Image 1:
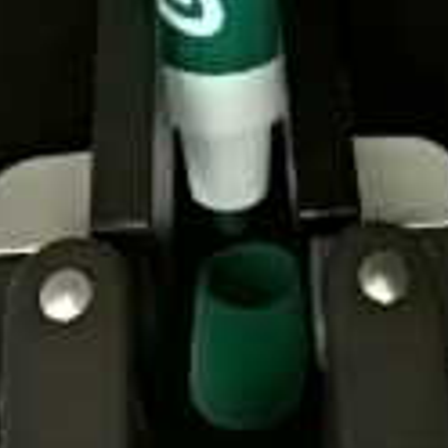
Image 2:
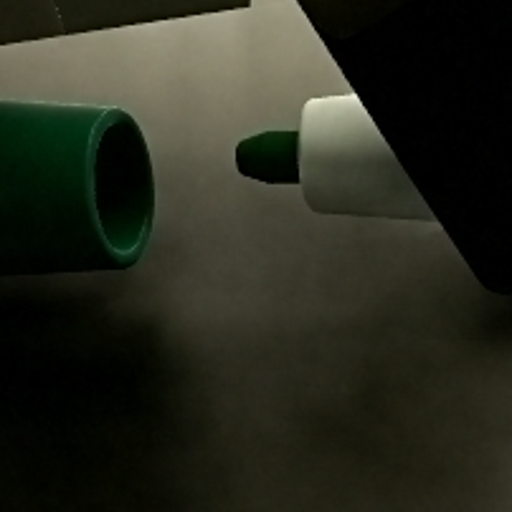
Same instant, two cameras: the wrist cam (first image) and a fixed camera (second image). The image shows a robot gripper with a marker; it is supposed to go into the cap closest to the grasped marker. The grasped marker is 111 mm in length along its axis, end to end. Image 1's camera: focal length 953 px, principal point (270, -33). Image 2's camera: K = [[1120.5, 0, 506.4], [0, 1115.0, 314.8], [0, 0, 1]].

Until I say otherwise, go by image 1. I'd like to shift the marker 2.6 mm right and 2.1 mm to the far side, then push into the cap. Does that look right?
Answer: Yes. It's already straight, so go ahead.
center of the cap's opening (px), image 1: (251, 275)
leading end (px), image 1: (232, 227)
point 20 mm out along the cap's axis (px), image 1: (247, 166)
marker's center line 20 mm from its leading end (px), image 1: (224, 110)
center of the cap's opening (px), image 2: (123, 187)
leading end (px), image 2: (238, 157)
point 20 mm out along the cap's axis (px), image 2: (327, 185)
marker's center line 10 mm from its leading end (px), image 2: (340, 156)
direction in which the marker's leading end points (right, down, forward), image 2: [-1.00, 0.01, 0.06]
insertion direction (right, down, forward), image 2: [-1.00, 0.00, 0.07]
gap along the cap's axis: 10.9 mm
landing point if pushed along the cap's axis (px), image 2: (130, 159)
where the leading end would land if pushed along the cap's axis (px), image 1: (235, 286)
